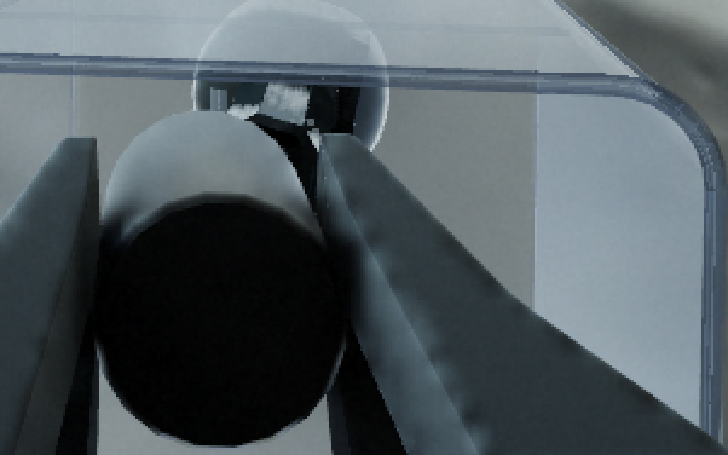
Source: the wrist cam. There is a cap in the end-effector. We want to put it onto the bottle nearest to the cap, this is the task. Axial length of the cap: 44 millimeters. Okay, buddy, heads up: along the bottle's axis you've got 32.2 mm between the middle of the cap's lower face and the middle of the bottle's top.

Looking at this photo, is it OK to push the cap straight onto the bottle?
Not yet. Tilt the cap's tail end 9° left and 5° down in the image, pivoting on its leading end. Move the cap 4.0 mm right and 4.6 mm down in the image. Then slide it straight on.

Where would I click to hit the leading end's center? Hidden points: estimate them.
[203, 207]

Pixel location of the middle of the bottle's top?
[265, 174]

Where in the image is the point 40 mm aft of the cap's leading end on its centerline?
[218, 309]

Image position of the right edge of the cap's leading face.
[301, 208]

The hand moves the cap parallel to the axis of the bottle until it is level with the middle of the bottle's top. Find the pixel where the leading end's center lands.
[235, 137]

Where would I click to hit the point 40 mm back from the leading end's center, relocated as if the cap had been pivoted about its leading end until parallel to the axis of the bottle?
[135, 357]
